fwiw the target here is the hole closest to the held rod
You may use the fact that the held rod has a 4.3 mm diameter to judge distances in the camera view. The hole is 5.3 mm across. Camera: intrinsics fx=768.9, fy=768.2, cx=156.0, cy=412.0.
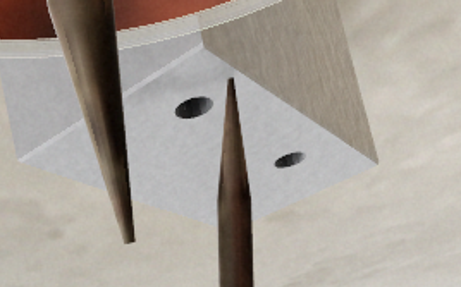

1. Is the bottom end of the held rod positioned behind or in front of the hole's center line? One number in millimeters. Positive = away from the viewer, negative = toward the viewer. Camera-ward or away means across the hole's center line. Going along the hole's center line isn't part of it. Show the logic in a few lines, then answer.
Leading end at (230, 79), hole at (194, 107)
Gap along the axis ≈ 0.4 mm
Pushed straight in, it lands at (230, 76)
Its miss has a component of 20.1 px toward the viewer
Scale that way ≈ 3.86 px/mm
Offset = 20.1 / 3.86 = 5.2 mm
Answer: -5.2
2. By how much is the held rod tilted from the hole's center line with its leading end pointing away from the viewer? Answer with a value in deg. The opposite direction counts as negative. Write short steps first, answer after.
If it were straight, the held rod would be seen about 61° from end-on
It's seen about 62° from end-on
Its tail end leans 62 - 61 = 1° away from the viewer, so its leading end points toward the viewer
Answer: -1
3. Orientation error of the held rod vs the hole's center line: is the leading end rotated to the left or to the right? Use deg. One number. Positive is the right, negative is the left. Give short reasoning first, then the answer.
Leading end at (230, 79)
20 mm back along its center line: (234, 232)
If it were straight, that would be at (266, 226)
The difference has a component of 32.1 px to the left
At about 8.13 px/mm, that's 32.1 / 8.13 = 3.9 mm
Its tail end leans asin(3.9 / 20) = 11° that way, so its leading end points to the right
Answer: 11
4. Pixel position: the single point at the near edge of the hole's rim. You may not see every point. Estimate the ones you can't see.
(191, 98)
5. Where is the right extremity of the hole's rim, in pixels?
(213, 102)
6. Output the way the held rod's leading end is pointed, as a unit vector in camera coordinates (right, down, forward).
[-0.02, -1.00, 0.08]
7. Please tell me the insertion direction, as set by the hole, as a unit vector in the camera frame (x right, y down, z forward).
[-0.21, -0.97, 0.13]
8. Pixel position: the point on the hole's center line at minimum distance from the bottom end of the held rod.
(194, 110)
